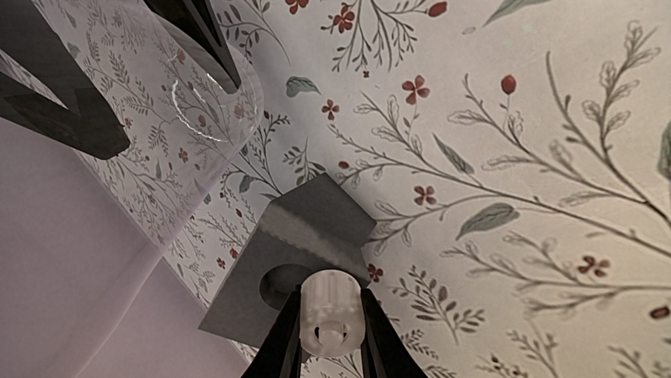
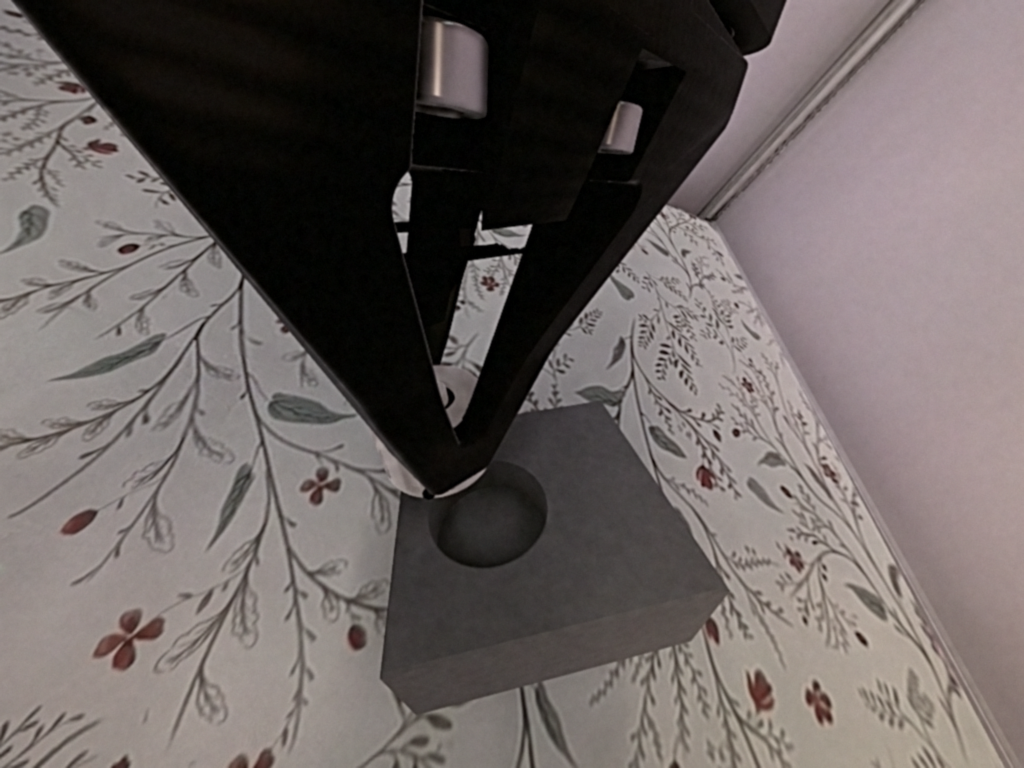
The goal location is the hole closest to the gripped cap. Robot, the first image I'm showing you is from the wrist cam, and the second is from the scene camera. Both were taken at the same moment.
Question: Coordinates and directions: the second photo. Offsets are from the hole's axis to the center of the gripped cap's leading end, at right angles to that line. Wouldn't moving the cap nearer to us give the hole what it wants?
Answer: Yes

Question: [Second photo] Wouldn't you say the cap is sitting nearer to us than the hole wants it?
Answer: No

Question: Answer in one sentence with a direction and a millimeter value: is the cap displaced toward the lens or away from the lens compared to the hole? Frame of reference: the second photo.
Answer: It is displaced 16 mm away from the lens.

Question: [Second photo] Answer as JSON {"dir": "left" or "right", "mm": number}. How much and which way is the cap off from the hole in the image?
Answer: {"dir": "left", "mm": 9}

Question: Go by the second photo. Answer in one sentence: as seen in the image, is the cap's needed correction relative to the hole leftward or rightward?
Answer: Its needed correction is rightward.

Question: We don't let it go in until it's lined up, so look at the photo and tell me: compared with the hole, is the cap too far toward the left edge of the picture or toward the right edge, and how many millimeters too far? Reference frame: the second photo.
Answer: Toward the left edge, 9 mm

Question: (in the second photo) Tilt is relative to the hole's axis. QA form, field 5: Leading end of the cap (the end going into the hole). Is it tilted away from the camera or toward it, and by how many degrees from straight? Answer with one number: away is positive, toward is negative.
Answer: 3°

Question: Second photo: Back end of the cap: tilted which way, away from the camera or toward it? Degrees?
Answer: Toward the camera, 3°
